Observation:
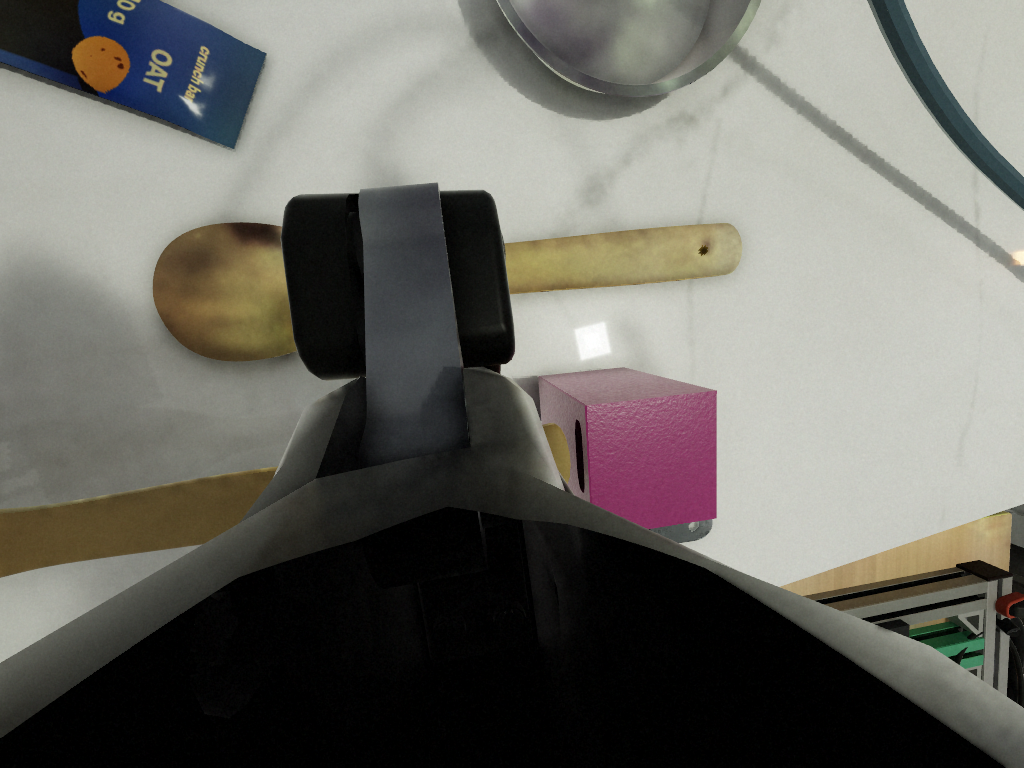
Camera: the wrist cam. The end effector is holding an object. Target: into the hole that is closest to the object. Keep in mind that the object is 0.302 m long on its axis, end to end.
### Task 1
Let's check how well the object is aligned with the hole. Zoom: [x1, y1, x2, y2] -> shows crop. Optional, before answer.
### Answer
[480, 370, 650, 540]
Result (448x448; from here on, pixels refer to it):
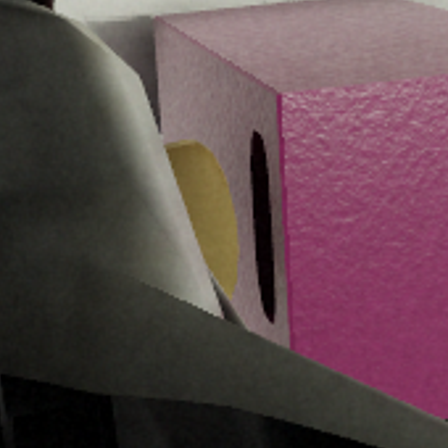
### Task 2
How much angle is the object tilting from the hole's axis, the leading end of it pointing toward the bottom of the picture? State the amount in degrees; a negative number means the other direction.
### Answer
-1
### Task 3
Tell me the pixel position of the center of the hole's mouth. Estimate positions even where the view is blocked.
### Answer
[262, 227]
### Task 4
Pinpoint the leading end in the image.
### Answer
[232, 225]
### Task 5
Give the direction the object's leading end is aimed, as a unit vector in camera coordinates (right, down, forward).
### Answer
[0.99, -0.13, 0.09]
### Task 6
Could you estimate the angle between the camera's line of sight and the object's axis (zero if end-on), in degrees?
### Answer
78°
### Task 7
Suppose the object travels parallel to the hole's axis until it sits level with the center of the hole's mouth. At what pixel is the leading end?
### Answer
[268, 221]
